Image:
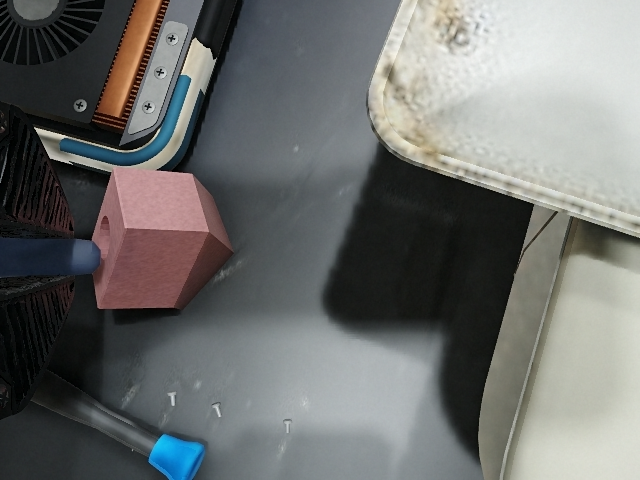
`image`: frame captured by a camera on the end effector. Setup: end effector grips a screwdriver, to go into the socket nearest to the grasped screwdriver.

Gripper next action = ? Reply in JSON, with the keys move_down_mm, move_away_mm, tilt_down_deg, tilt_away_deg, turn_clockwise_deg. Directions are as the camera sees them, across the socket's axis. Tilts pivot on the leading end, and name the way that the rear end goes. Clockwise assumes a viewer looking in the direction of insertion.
{"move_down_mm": -5.8, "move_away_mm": 2.9, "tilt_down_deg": -1, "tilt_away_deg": -19, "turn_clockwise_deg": 0}
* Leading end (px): [100, 257]
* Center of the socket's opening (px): [104, 237]
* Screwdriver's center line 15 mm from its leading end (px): [45, 256]
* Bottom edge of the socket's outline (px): [103, 259]
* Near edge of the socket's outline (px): [109, 237]
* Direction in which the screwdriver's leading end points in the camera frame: [0.98, 0.01, 0.22]
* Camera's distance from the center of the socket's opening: 20.4 cm
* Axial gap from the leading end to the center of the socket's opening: 1.6 mm
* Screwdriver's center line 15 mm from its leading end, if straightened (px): [44, 256]
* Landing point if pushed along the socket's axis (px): [106, 257]
